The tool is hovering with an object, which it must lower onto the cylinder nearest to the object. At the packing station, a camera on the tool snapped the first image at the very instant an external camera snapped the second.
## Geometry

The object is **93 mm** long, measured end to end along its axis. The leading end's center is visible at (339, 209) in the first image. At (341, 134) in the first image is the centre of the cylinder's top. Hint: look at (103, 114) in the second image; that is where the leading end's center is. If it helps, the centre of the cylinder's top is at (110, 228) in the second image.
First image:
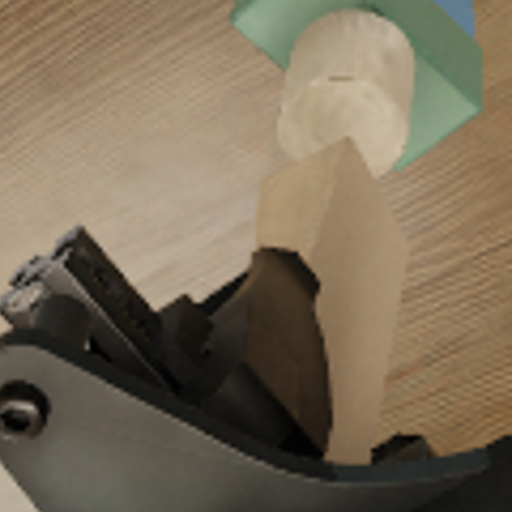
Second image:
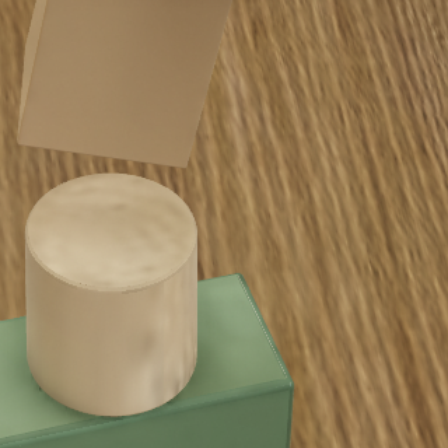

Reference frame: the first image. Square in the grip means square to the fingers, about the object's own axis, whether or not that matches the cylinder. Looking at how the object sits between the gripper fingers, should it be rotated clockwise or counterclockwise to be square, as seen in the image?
Counterclockwise

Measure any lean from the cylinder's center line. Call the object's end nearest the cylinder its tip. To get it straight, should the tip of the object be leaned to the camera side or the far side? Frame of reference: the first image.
Lean it 13° to the camera side.

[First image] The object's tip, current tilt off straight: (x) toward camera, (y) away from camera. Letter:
y
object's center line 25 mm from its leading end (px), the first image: (333, 267)
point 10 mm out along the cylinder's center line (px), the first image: (337, 160)
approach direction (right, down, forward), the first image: [0.06, -0.62, 0.79]
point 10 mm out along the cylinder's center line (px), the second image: (110, 184)
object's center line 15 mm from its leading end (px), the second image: (120, 52)
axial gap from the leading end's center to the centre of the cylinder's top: 26.8 mm
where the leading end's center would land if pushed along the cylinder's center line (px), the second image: (104, 235)
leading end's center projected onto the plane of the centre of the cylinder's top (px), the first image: (351, 134)

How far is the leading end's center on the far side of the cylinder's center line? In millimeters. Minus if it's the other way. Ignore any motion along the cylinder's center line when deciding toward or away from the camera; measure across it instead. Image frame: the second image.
-1.8

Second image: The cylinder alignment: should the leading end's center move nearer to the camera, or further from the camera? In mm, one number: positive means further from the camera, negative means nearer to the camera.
1.8

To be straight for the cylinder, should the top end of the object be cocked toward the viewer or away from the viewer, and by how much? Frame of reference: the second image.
Away from the viewer, 8°
